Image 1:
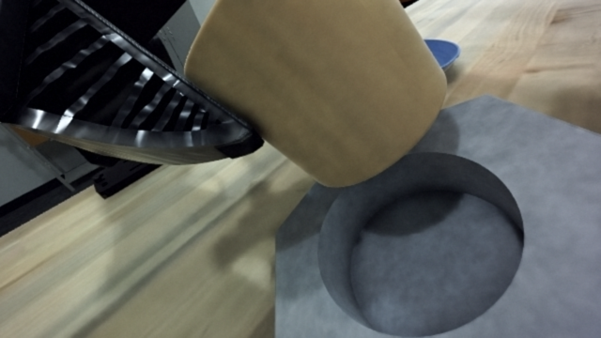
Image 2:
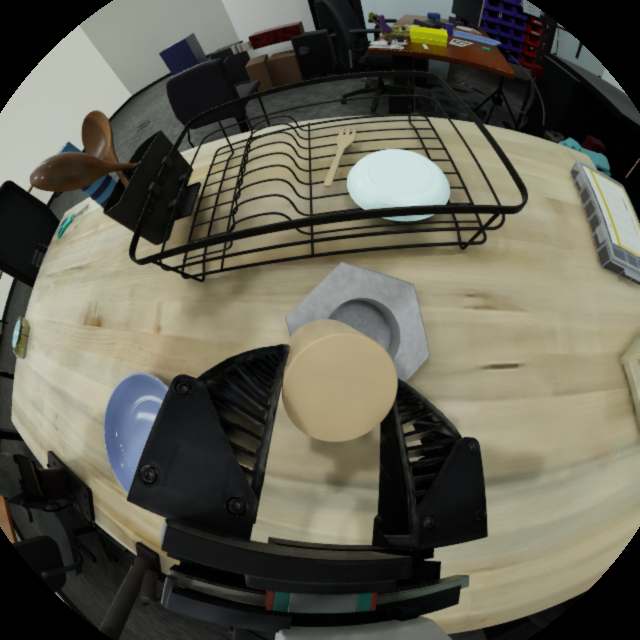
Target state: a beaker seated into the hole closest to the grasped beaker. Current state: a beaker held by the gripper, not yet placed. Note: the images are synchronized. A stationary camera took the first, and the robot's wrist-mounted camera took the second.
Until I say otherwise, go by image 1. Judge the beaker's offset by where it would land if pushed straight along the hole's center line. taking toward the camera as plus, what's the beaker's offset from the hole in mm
-30.7 mm

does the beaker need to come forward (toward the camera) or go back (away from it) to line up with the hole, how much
forward, 30.7 mm

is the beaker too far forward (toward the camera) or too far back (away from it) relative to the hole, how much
too far back, 30.7 mm

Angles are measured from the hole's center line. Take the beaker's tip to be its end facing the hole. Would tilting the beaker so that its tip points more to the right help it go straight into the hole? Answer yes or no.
no
